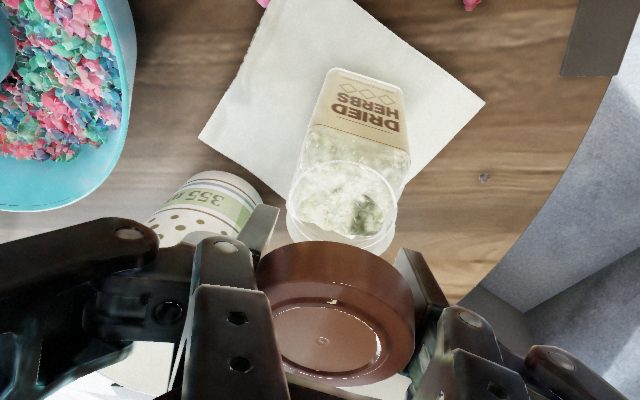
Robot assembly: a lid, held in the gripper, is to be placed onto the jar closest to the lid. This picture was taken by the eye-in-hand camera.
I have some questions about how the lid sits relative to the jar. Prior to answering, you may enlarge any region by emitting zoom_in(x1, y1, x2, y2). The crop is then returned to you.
zoom_in(150, 140, 410, 400)
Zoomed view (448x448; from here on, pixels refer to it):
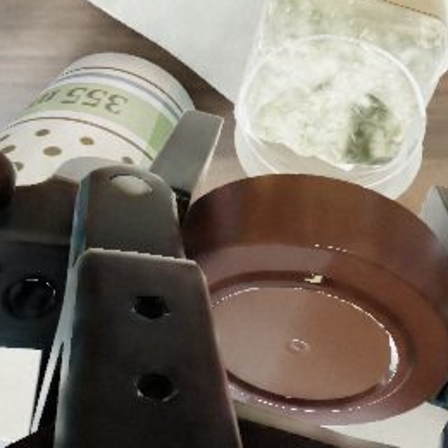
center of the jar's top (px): (327, 148)
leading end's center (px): (308, 277)
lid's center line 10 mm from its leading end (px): (299, 332)
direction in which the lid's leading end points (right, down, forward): [0.14, -0.60, 0.79]
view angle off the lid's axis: 52 degrees

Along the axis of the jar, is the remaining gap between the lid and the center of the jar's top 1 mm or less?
no
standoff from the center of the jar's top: 36.1 mm
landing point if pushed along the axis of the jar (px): (327, 137)
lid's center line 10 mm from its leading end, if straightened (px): (301, 331)

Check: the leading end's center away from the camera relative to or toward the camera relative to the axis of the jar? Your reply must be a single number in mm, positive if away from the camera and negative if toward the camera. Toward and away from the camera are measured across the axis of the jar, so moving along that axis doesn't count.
-2.6
